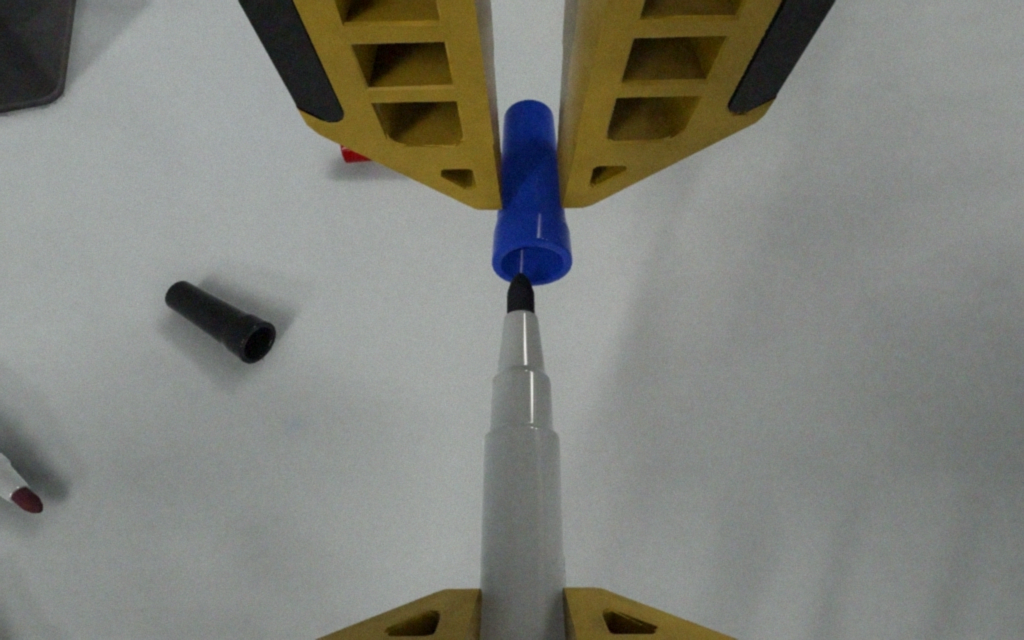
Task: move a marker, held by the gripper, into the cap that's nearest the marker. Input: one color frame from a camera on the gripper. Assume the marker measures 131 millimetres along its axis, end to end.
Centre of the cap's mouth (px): (532,265)
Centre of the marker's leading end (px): (520,274)
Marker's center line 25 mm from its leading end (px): (521,412)
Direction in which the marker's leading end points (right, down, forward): [0.00, -0.87, 0.49]
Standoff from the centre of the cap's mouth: 2.0 mm
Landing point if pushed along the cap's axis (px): (520,264)

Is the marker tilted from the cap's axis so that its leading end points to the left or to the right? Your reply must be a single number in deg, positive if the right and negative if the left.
0
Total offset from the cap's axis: 2.0 mm
